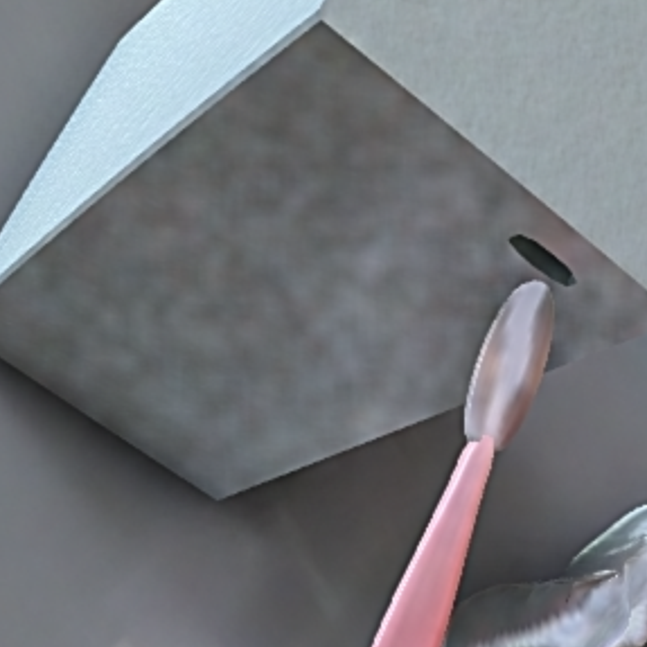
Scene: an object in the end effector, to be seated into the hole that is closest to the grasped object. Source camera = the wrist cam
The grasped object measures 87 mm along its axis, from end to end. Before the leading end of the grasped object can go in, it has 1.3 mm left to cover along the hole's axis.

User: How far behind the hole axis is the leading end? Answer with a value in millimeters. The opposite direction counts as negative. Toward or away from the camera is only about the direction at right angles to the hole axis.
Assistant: 2.1
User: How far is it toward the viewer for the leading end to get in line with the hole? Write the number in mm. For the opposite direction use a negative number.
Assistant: 2.1
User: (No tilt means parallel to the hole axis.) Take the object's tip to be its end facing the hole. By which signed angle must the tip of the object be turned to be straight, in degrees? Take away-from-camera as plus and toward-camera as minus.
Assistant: +11°
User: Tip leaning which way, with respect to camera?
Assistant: Toward the camera.
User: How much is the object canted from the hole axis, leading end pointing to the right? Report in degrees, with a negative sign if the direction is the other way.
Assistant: 0
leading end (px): (540, 285)
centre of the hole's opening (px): (543, 260)
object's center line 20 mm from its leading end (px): (467, 483)
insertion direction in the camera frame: [0.26, -0.82, 0.51]
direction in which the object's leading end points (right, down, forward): [0.30, -0.89, 0.35]
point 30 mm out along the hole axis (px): (440, 545)
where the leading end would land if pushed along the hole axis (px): (543, 275)
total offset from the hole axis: 2.1 mm
